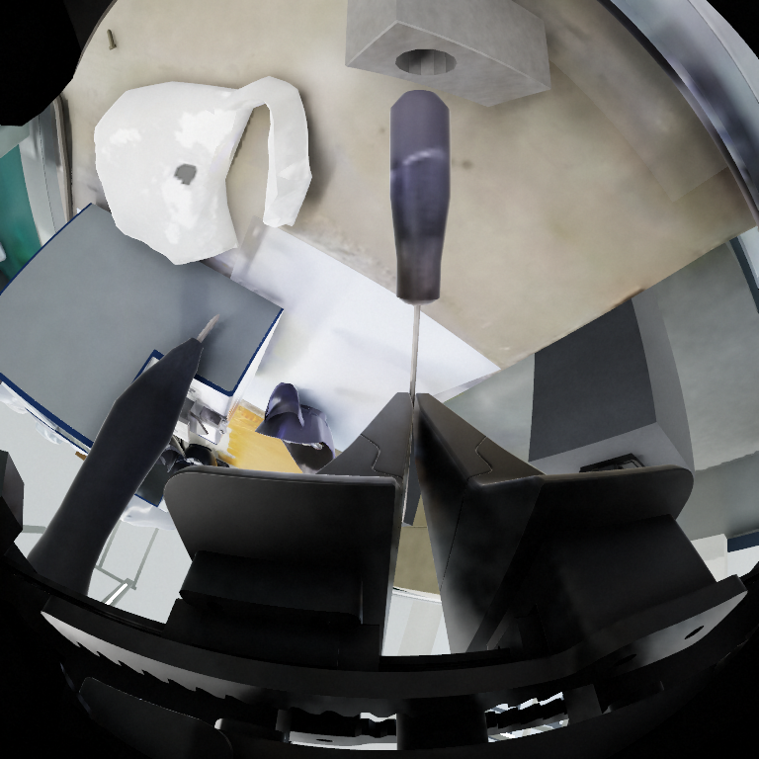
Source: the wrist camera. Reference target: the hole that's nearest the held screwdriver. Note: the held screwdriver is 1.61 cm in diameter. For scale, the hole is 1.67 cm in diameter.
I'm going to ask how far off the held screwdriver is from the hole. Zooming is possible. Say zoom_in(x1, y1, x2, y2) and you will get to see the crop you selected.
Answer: zoom_in(160, 0, 520, 360)
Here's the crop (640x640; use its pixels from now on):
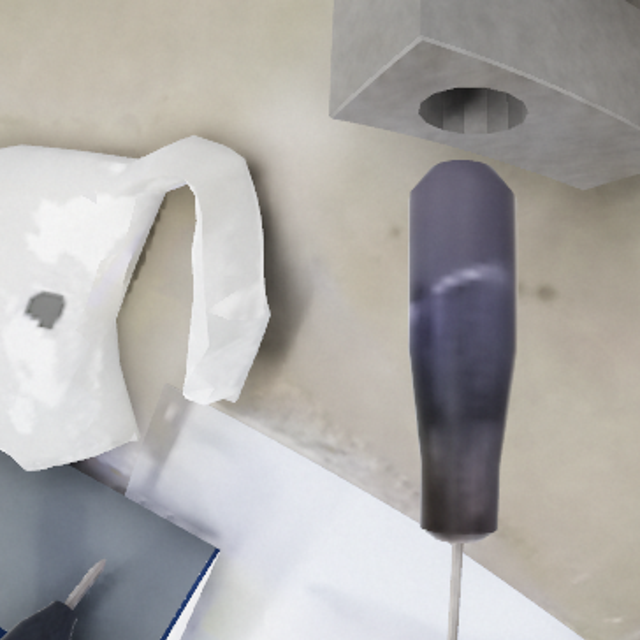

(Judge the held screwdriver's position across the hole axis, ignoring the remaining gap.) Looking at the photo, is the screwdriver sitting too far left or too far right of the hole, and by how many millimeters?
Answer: Too far left, 2 mm

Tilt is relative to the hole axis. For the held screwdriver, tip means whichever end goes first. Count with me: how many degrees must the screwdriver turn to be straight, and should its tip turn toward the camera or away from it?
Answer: 2 degrees, away from the camera.

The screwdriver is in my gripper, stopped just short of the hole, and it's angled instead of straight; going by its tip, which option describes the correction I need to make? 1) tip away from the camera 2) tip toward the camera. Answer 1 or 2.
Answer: 1

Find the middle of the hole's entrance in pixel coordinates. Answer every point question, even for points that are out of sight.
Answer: [473, 112]

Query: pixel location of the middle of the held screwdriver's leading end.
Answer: [462, 171]

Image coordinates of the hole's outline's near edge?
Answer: [473, 86]

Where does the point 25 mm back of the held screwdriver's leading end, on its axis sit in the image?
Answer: [462, 324]

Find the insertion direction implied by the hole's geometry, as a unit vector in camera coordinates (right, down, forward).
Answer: [0.01, -0.94, -0.34]

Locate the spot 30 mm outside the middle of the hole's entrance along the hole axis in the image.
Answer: [474, 284]

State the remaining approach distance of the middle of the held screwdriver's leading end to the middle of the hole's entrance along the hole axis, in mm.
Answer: 11 mm

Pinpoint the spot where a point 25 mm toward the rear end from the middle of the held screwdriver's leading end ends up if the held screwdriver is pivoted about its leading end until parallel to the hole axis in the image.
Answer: [462, 323]

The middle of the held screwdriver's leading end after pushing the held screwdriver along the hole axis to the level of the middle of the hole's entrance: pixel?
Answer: [461, 111]
